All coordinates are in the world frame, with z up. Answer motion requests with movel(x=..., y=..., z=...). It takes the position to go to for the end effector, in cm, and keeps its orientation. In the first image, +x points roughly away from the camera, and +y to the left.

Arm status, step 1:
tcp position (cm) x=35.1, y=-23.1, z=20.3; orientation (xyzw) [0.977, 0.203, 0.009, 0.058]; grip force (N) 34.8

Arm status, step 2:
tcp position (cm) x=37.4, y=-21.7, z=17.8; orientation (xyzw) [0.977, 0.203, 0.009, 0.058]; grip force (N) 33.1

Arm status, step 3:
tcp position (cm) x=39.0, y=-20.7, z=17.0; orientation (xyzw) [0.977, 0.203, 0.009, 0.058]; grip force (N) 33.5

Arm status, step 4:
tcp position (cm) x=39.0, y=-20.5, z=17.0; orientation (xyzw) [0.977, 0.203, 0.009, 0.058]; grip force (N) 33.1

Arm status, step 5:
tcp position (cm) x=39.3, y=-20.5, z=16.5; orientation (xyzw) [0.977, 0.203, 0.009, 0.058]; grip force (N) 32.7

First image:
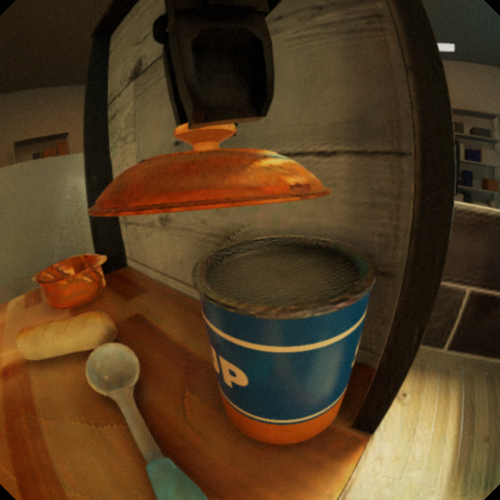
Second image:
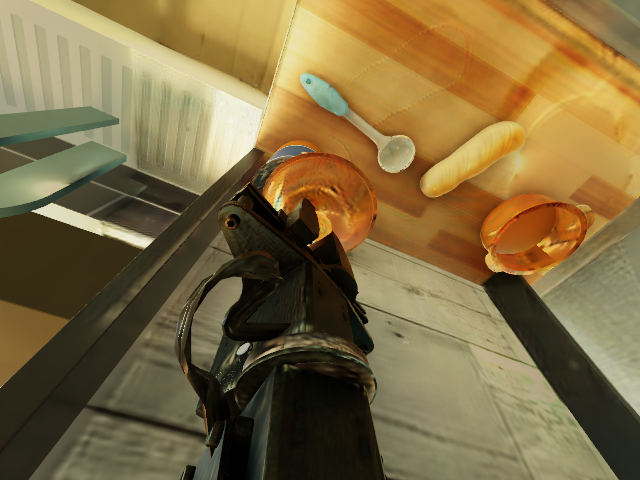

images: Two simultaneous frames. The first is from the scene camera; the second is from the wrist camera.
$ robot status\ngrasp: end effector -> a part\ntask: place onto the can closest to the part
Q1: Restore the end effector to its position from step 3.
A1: movel(x=39.0, y=-20.7, z=17.0)

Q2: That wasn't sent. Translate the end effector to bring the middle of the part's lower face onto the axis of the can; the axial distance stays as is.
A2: movel(x=39.0, y=-23.0, z=16.5)

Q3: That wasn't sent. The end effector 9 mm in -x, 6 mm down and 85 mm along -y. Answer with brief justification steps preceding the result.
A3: Now at x=39.3, y=-20.5, z=16.5
Move by x=-0.9, y=-8.5, z=-0.6
x: 39.3 - 0.9 = 38.4
y: -20.5 - 8.5 = -29.0
z: 16.5 - 0.6 = 15.9
Answer: movel(x=38.4, y=-29.0, z=15.9)
